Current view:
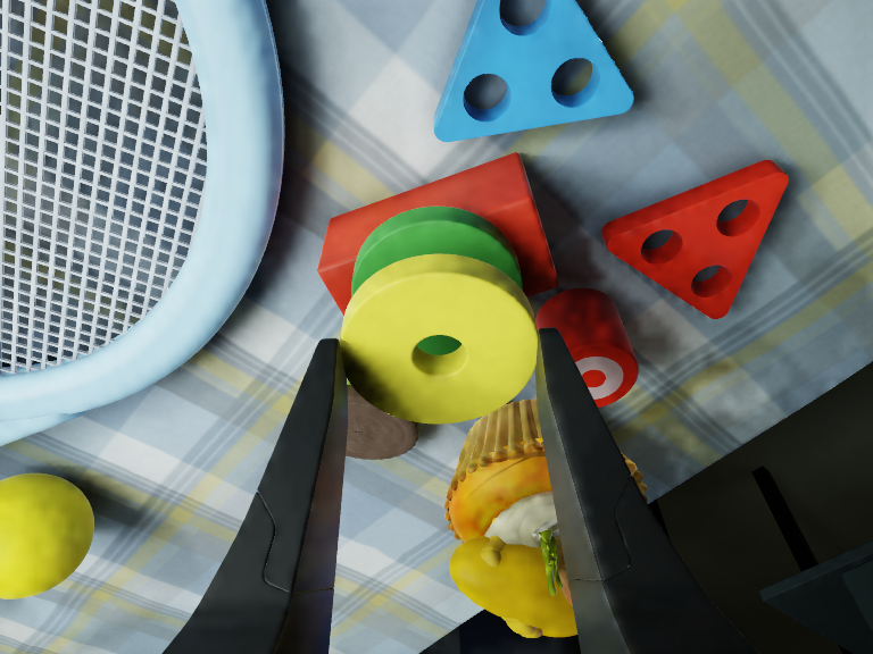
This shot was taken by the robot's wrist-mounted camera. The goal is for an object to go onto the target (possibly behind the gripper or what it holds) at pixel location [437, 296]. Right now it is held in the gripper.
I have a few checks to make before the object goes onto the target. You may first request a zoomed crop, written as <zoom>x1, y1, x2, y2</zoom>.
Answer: <zoom>240, 150, 610, 520</zoom>
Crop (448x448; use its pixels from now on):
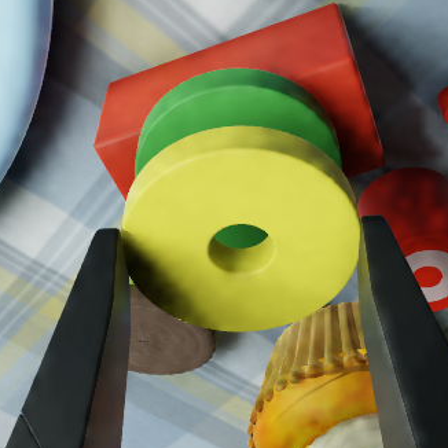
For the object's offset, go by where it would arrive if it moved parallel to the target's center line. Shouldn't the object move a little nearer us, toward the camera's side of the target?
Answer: No
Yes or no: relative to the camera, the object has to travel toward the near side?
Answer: No
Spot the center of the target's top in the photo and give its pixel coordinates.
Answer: (238, 177)
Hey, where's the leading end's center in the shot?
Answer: (240, 223)
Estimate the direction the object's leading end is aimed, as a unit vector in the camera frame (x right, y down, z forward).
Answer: [-0.01, -0.62, 0.78]
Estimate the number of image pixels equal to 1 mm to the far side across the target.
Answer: 3.8
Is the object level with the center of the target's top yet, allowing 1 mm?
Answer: No
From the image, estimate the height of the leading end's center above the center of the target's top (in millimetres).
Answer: 19.0 mm
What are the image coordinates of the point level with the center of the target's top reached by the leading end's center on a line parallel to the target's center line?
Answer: (239, 165)
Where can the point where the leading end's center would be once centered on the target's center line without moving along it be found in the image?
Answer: (239, 236)
